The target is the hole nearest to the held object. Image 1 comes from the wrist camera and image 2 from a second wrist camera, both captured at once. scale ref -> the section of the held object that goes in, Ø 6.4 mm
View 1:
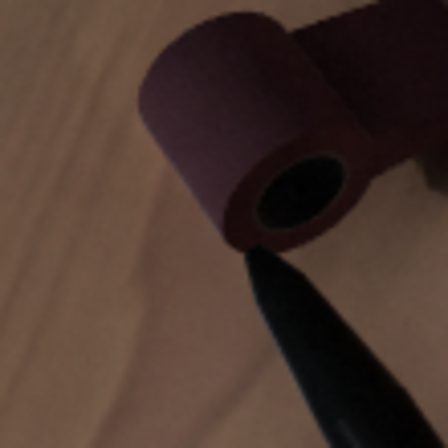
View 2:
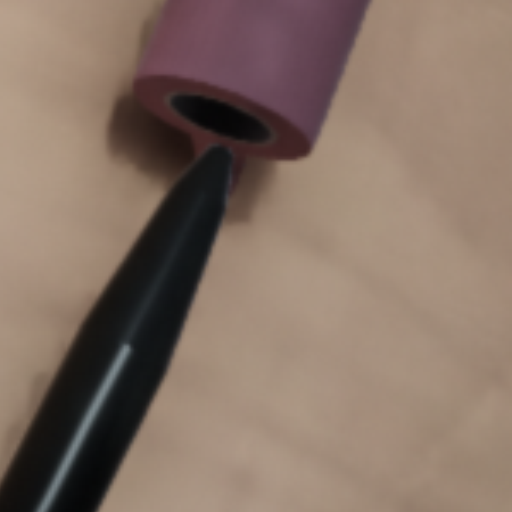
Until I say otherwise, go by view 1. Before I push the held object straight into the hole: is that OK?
No. Tilt the held object's rear end 5 degrees toward the viewer, pivoting on its leading end. Move the held object 7 mm to the right and 4 mm away from the viewer. Then push it straight in.

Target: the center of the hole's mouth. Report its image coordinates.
(301, 193)

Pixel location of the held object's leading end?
(252, 249)

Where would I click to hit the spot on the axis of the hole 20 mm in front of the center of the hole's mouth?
(412, 343)

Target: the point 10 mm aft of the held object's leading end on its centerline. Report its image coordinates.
(309, 331)

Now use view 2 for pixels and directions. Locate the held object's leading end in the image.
(223, 147)

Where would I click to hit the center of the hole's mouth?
(220, 118)

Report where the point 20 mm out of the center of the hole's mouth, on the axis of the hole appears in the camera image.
(140, 319)

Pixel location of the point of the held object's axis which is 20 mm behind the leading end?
(122, 352)

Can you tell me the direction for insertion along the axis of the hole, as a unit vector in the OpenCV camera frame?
[0.40, -0.89, 0.22]

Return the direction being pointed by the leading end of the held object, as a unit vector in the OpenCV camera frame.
[0.47, -0.86, 0.19]

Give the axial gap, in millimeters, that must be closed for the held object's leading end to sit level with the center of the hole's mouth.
5 mm

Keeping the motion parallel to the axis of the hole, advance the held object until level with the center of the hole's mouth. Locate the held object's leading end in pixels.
(243, 97)

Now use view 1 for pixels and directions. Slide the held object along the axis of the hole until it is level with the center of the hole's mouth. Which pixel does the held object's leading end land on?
(227, 213)

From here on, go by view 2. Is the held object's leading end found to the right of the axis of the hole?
Yes

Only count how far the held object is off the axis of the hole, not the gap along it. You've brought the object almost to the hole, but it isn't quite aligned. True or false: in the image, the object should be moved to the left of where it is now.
True
